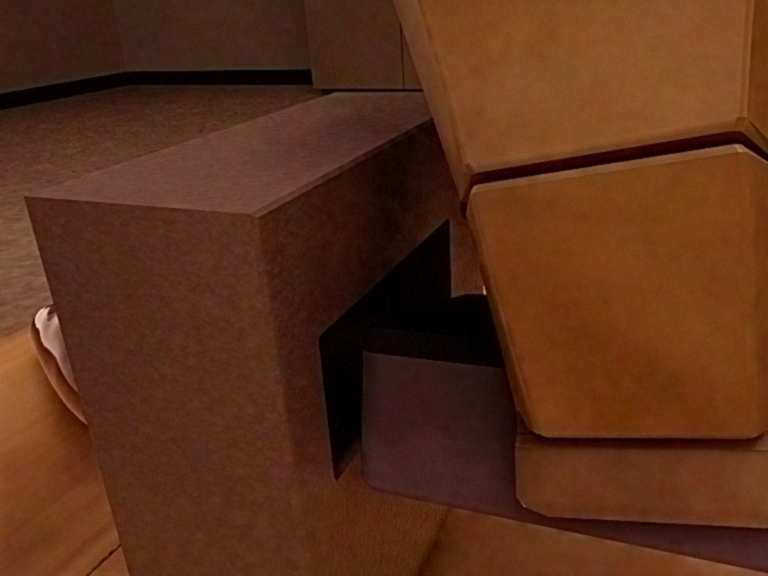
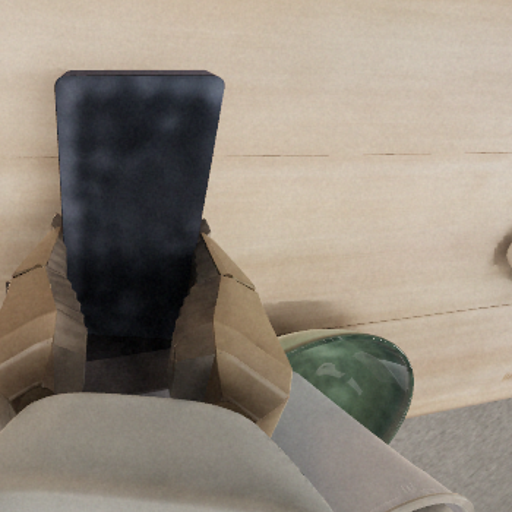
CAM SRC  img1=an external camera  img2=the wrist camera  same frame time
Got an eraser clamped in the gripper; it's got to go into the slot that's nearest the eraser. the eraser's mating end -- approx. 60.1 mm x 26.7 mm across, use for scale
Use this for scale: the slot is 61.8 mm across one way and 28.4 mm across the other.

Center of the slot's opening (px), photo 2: [123, 336]

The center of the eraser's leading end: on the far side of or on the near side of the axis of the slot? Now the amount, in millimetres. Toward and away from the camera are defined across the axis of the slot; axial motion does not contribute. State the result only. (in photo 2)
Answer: Far side, 7.8 mm

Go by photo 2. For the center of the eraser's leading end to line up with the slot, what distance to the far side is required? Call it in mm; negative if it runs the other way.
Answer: -7.8
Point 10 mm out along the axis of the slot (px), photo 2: [124, 320]
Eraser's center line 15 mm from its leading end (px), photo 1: [490, 381]
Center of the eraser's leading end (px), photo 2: [123, 320]
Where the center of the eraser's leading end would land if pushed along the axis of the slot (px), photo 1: [397, 369]
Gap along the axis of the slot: 4.2 mm
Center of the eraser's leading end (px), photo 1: [416, 372]
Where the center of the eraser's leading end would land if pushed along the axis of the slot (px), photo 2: [123, 326]
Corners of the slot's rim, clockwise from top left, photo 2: [61, 327], [165, 312], [188, 345], [72, 364]

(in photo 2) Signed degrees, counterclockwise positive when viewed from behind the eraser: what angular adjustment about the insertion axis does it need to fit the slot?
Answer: +18

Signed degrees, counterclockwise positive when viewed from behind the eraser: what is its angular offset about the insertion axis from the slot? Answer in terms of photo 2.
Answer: -18
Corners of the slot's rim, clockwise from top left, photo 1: [318, 337], [449, 217], [452, 327], [334, 483]
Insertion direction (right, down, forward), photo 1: [-0.91, -0.11, 0.40]
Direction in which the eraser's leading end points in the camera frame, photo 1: [-0.92, -0.06, 0.39]

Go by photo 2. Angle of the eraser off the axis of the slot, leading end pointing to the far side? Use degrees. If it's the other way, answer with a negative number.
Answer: 3

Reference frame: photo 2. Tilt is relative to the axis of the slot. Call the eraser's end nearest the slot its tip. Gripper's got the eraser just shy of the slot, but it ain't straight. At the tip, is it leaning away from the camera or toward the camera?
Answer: Away
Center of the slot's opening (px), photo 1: [400, 331]
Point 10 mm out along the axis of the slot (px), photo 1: [447, 338]
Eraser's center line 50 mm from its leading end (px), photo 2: [128, 241]

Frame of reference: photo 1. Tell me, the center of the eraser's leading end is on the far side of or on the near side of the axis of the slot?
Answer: Far side

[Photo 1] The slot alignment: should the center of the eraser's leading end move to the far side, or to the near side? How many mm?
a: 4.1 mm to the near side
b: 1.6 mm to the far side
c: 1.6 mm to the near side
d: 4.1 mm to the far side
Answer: c

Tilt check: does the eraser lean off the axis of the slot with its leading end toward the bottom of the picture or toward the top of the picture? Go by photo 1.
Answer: Down

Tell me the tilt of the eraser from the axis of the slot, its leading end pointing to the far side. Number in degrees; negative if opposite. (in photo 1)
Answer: 0
